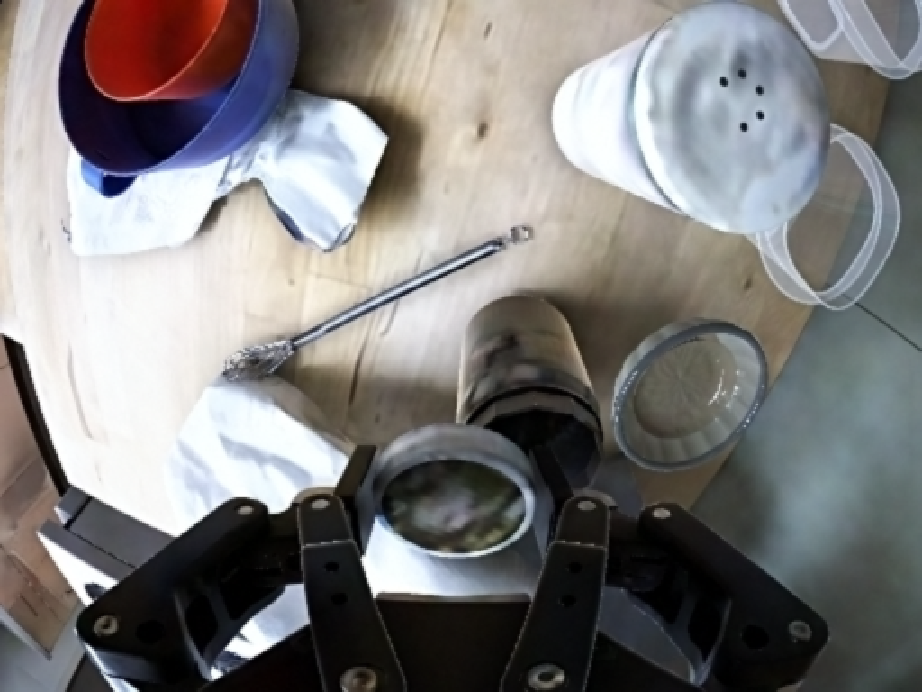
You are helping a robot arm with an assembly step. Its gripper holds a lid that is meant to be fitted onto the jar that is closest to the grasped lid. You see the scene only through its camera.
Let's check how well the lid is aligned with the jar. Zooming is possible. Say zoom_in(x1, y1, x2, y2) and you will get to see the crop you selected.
zoom_in(270, 182, 780, 692)
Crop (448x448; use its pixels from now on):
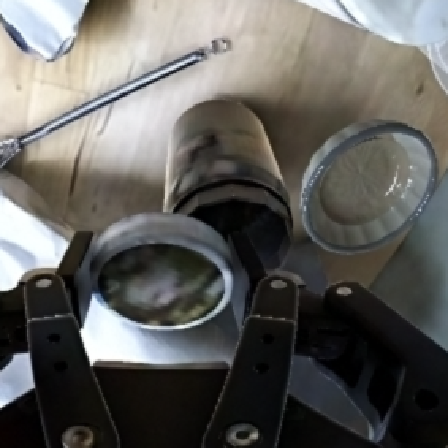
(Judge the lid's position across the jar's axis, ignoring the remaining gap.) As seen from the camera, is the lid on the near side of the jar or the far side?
far
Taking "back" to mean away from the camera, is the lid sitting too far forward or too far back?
too far back
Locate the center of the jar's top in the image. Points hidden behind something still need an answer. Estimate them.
(232, 248)
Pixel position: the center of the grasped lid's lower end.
(161, 266)
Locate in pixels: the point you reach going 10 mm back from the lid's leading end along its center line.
(161, 285)
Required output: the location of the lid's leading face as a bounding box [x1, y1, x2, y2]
[92, 210, 232, 309]
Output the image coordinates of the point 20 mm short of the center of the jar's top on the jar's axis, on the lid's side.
(237, 287)
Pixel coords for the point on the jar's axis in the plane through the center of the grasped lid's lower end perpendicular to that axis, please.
(233, 254)
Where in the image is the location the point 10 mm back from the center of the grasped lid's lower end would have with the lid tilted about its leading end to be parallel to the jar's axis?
(160, 285)
